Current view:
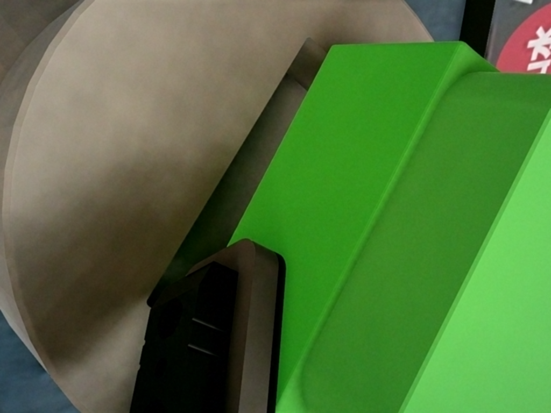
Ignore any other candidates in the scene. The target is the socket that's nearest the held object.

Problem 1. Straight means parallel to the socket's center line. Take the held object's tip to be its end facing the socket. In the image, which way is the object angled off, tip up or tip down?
Tip up
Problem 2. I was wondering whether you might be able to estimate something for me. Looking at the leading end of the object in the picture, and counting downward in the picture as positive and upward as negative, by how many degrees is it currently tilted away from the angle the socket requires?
-8°
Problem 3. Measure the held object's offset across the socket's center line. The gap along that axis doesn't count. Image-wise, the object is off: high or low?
Low
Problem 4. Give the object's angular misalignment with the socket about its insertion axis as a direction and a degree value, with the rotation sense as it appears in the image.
anticlockwise 8 deg
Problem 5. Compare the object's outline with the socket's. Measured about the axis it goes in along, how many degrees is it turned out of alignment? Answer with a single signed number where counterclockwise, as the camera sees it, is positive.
+8 degrees
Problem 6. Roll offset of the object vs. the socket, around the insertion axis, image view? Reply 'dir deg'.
ccw 8
